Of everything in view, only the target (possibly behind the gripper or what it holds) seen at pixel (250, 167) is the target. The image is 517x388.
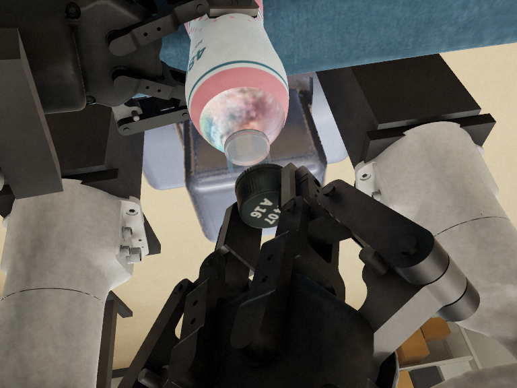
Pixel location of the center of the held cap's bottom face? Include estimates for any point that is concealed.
[263, 184]
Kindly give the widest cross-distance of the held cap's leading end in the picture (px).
58 px
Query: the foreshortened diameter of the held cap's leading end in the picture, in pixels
41 px
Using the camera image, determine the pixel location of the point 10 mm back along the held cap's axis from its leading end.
[266, 198]
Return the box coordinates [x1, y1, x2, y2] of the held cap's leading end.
[234, 163, 291, 204]
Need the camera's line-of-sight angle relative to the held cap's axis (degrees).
46 deg
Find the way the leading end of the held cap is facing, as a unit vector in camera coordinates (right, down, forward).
[-0.15, -0.72, 0.68]
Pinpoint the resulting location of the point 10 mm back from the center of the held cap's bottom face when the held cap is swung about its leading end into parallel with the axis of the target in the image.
[266, 199]
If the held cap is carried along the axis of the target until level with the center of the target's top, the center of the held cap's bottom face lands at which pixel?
[259, 165]
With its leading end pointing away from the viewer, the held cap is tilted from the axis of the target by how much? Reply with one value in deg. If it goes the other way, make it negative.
6
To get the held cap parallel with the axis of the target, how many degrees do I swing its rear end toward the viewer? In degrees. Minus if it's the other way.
-6
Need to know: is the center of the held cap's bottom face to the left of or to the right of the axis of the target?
right
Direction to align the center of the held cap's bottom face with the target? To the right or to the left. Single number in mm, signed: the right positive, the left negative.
-5
